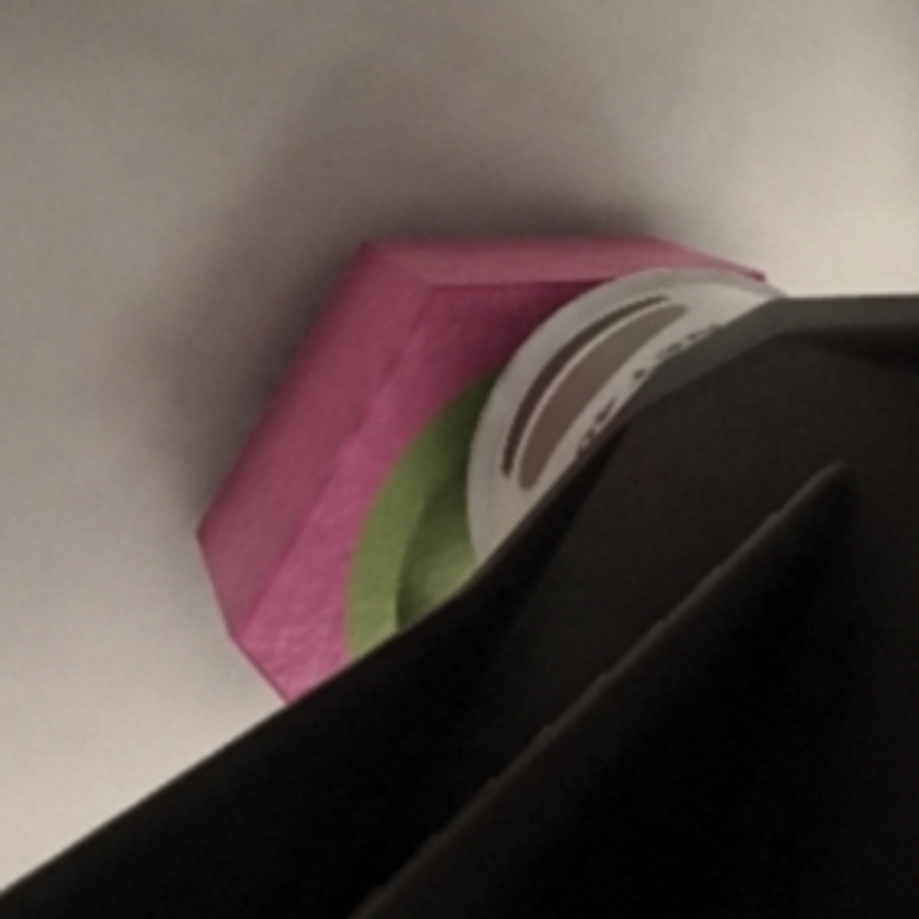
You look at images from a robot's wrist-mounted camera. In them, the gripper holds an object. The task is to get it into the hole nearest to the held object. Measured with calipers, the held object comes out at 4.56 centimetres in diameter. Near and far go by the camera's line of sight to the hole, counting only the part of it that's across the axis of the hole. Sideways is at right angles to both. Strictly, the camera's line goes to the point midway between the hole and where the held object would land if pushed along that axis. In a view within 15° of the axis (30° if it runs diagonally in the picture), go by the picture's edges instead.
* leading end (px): (681, 480)
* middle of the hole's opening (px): (600, 570)
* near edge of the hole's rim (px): (454, 460)
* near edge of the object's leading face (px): (522, 343)
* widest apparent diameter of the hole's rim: 419 px
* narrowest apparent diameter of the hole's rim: 329 px
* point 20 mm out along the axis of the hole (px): (688, 654)
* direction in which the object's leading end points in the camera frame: [-0.35, -0.12, 0.93]
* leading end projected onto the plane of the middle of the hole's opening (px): (643, 454)
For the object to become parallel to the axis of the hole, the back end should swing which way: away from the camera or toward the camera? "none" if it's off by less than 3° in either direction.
away
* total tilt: 14°
